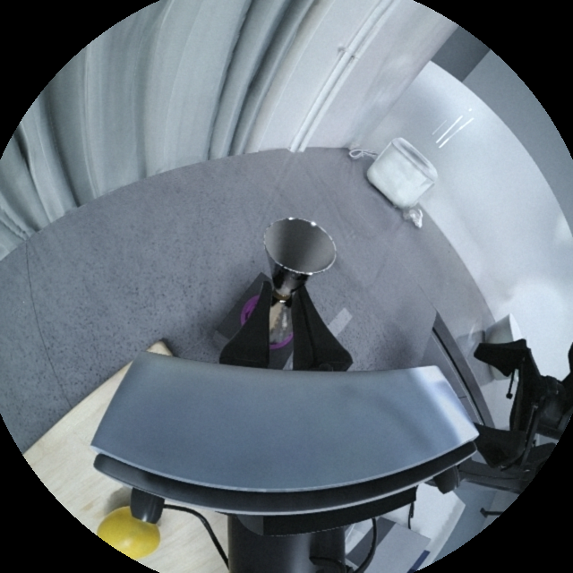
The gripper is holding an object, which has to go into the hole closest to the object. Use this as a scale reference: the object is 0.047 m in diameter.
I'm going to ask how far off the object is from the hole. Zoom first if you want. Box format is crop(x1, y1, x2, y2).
crop(210, 210, 410, 410)
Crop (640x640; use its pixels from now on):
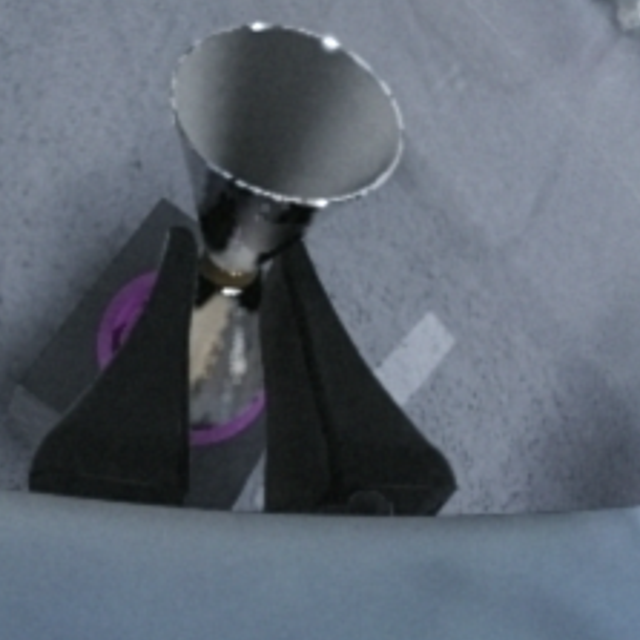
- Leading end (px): [194, 356]
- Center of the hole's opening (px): [188, 353]
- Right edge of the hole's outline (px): [261, 362]
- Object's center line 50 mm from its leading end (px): [223, 279]
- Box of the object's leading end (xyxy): [118, 288, 268, 428]
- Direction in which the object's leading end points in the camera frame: [-0.20, 0.52, 0.83]
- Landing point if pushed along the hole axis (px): [181, 367]
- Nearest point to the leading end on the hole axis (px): [201, 340]
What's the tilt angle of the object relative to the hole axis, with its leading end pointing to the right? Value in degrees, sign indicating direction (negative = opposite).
11
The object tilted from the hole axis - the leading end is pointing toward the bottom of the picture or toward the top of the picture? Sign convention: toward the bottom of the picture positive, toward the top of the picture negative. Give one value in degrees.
3
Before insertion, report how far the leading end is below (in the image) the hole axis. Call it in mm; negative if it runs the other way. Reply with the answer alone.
5.4
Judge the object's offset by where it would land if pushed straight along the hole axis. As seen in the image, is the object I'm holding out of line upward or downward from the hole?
downward
